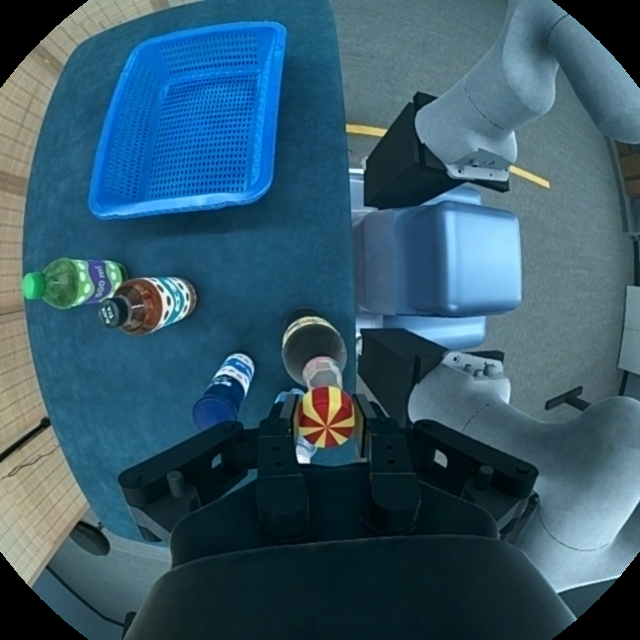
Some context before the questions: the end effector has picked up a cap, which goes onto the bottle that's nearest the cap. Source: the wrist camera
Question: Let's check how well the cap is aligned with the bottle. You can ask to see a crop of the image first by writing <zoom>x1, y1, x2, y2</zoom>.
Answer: <zoom>270, 360, 370, 460</zoom>
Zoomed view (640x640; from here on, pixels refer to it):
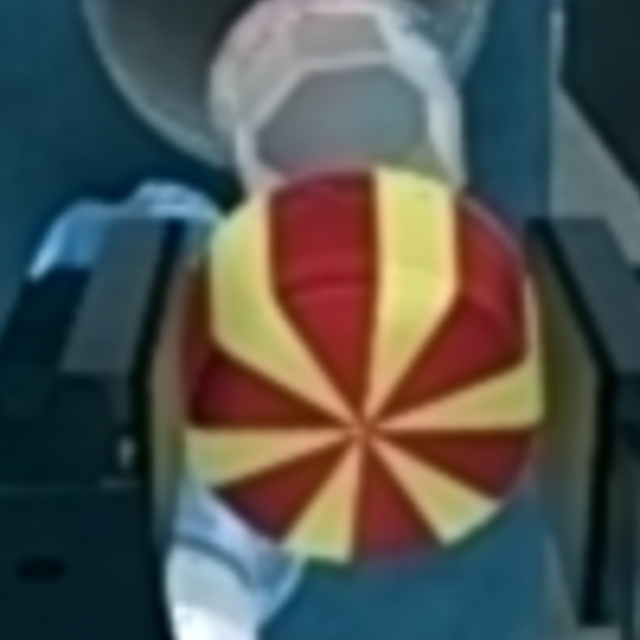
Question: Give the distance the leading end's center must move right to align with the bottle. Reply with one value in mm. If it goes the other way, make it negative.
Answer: 4.9
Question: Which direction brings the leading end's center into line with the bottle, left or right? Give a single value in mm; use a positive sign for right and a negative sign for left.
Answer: 4.9
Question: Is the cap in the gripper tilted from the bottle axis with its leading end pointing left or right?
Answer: right
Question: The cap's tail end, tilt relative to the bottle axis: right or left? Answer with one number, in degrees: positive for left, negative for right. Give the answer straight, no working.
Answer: 7
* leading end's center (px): [357, 323]
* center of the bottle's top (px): [354, 157]
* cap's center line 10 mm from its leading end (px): [360, 380]
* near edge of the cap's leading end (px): [306, 173]
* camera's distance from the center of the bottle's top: 19.5 cm
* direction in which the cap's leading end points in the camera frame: [-0.01, -0.19, 0.98]
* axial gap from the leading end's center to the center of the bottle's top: 38.9 mm
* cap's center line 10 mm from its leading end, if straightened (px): [374, 376]
